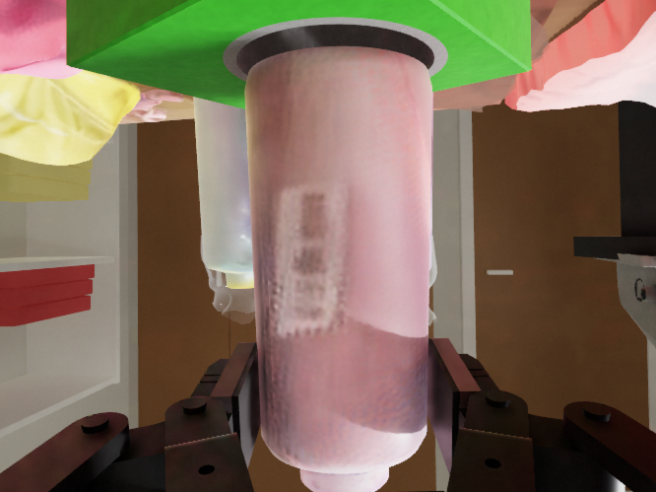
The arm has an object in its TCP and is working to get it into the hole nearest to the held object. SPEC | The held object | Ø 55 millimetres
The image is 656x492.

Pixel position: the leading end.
[338, 74]

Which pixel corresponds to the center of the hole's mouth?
[335, 65]

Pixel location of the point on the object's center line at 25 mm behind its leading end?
[339, 157]

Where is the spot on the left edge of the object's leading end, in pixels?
[249, 75]

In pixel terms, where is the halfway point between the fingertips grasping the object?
[344, 376]

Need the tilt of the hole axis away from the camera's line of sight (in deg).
71.0 deg

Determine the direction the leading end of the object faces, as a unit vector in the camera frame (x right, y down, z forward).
[-0.02, -1.00, 0.01]

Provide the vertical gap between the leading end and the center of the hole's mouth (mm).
1.6 mm

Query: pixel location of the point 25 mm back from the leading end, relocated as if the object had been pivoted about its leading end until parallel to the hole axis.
[339, 157]

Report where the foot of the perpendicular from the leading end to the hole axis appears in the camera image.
[335, 71]

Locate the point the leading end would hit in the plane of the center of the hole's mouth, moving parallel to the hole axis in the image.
[338, 68]

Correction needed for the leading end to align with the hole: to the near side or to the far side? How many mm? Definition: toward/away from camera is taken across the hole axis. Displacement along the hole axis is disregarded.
Near side, 3.0 mm

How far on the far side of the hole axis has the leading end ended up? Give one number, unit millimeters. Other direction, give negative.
3.0

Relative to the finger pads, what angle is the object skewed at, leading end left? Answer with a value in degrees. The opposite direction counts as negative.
-0.3

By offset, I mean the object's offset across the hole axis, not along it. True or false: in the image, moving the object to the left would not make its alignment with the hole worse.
True

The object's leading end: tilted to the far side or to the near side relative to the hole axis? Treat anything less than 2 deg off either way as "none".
none
